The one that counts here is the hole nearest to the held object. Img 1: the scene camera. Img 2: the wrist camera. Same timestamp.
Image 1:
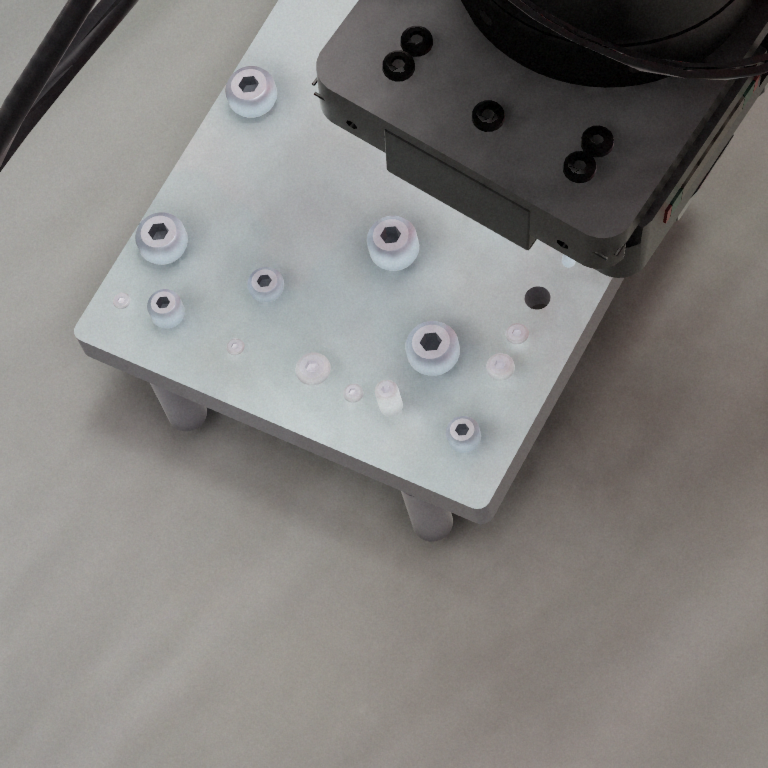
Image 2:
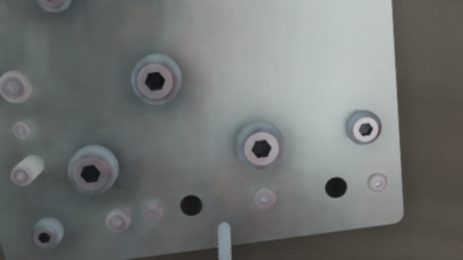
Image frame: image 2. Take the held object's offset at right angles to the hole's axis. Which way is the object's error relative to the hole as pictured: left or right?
Right

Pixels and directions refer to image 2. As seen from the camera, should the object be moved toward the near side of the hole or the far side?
near

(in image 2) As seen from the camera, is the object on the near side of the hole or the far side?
far

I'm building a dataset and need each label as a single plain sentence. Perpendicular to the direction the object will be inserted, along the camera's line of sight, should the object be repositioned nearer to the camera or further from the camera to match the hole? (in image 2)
It should be repositioned nearer to the camera.

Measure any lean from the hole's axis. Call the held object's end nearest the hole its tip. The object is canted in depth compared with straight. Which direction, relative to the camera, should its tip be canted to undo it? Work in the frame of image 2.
Away from the camera
